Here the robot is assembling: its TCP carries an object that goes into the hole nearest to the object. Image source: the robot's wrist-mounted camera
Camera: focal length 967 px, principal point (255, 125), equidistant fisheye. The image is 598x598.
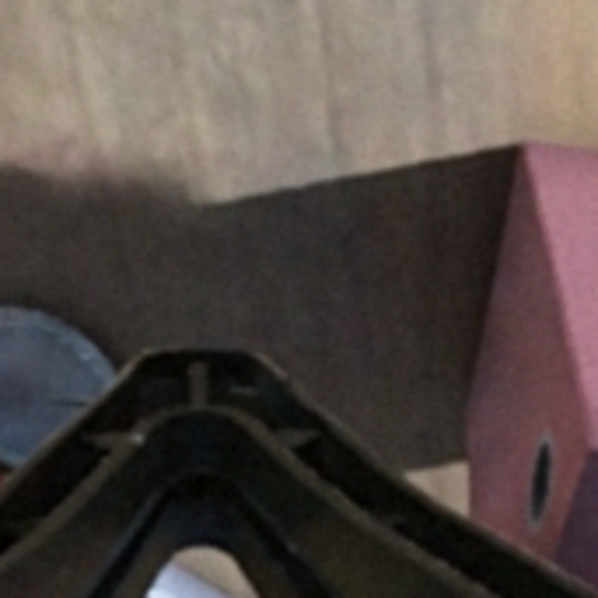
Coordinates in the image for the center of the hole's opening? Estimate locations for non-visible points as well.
(540, 482)
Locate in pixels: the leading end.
(269, 420)
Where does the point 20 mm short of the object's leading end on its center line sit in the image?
(78, 402)
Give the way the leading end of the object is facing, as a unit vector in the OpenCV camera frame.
[0.99, 0.05, -0.10]
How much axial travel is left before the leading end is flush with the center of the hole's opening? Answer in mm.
28 mm
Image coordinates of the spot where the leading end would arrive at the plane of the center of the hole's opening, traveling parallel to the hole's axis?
(543, 455)
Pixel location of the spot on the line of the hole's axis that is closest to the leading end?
(264, 447)
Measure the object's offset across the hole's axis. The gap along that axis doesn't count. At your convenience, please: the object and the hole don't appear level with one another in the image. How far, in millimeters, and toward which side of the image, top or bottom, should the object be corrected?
Toward the bottom, 3 mm
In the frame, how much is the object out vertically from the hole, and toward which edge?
3 mm, toward the top edge
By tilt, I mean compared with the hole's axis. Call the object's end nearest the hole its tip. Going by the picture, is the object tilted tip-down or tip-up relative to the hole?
tip-up
